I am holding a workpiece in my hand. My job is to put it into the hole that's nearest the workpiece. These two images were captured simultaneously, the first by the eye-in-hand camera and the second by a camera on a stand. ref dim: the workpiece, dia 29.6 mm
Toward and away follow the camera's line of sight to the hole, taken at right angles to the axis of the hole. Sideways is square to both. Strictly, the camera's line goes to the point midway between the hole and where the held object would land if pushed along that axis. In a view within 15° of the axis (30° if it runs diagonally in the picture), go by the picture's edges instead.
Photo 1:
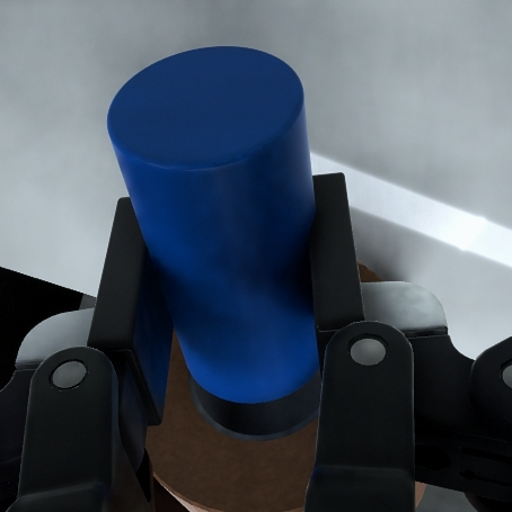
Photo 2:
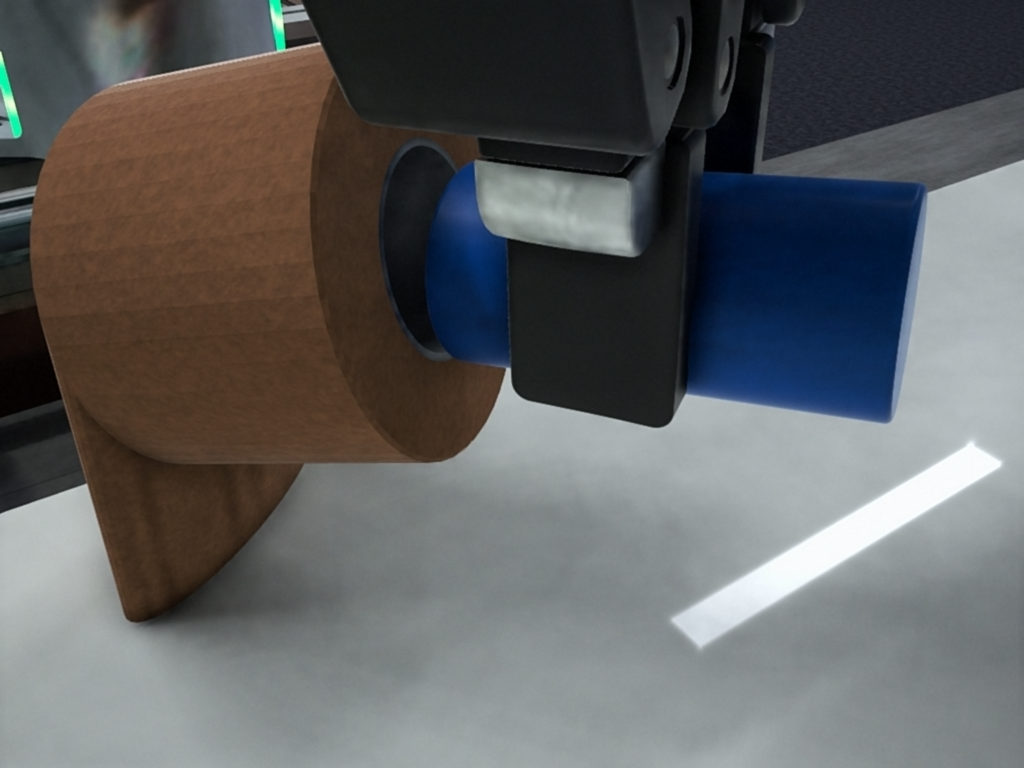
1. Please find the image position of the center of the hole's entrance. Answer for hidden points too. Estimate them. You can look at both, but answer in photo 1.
(264, 365)
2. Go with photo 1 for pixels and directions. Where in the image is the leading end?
(256, 342)
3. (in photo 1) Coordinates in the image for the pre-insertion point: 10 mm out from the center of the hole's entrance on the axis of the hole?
(252, 343)
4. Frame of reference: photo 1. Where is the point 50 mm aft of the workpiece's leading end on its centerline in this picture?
(215, 154)
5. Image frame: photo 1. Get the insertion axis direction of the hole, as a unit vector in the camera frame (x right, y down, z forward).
[0.25, 0.54, 0.80]
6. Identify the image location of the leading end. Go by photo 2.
(473, 262)
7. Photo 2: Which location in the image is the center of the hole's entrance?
(435, 250)
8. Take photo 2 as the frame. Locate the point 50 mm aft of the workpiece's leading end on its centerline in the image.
(821, 296)
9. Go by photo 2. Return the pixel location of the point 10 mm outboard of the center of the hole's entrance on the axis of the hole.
(497, 244)
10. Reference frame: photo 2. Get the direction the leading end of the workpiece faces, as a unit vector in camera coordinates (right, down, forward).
[-0.90, -0.14, 0.41]
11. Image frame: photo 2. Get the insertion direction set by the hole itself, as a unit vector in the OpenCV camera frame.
[-0.92, 0.04, 0.38]
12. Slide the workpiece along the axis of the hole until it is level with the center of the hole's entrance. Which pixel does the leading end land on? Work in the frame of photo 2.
(440, 265)
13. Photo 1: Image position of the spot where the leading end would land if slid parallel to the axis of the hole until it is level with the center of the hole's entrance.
(262, 354)
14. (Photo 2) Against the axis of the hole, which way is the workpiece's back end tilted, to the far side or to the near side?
near side
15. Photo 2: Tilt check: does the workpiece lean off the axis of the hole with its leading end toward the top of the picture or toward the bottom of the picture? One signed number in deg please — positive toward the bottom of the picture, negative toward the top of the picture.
-10
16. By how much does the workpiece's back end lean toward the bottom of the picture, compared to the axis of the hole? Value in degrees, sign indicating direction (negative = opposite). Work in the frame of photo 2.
10
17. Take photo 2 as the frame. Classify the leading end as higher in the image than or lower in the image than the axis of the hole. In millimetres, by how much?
lower, 2 mm
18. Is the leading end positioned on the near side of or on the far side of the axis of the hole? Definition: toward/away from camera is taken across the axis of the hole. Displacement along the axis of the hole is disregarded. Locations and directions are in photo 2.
far side
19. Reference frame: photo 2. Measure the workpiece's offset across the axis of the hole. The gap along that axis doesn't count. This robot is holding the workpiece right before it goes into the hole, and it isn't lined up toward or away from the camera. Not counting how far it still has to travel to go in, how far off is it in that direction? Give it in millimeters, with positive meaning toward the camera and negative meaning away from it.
-1 mm
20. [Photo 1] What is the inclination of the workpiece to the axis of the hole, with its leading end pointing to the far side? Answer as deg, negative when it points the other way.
-5
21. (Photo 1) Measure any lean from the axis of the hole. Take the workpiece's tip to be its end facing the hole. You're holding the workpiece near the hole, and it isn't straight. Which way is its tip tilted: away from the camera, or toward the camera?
toward
